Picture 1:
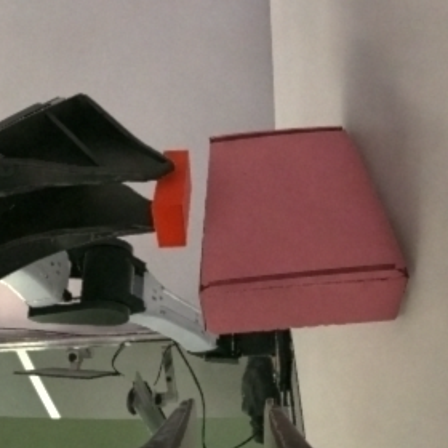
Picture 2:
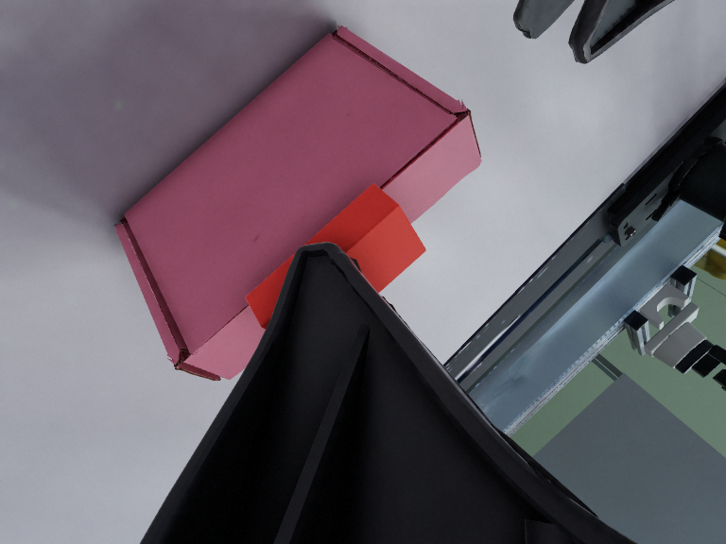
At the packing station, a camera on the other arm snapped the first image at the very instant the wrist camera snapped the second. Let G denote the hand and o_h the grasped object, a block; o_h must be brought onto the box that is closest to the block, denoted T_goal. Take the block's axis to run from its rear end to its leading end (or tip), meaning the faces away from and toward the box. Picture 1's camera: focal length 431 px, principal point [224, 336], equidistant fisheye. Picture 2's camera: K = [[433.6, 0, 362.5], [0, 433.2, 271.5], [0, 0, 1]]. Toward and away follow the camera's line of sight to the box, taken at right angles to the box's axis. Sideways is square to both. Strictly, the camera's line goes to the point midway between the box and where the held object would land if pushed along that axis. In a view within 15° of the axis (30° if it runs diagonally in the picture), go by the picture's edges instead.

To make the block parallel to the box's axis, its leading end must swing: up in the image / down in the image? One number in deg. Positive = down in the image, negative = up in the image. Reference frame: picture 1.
-2
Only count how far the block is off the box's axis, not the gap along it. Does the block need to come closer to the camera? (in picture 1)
No.
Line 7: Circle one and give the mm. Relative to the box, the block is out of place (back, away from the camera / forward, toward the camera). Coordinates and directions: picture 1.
Forward, toward the camera, 4.2 mm
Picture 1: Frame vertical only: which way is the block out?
Toward the top
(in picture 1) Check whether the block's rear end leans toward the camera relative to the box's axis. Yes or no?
Yes
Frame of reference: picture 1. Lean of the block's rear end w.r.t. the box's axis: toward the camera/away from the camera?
Toward
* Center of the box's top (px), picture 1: [207, 218]
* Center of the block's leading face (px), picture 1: [187, 195]
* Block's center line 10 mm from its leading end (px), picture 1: [167, 196]
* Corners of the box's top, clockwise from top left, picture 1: [209, 139], [213, 174], [206, 334], [199, 293]
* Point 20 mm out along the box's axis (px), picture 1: [168, 221]
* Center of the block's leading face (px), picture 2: [329, 260]
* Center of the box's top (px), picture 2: [342, 255]
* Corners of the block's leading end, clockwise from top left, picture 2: [243, 297], [373, 181], [403, 229], [290, 329]
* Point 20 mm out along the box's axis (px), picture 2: [373, 291]
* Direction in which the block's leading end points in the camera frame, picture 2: [-0.51, -0.57, 0.64]
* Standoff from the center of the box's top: 8.7 mm
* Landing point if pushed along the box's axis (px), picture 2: [316, 244]
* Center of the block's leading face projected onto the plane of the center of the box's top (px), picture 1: [205, 194]
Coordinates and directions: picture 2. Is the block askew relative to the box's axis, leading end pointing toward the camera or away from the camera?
Away
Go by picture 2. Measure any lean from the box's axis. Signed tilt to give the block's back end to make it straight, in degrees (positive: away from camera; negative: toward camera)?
+3°
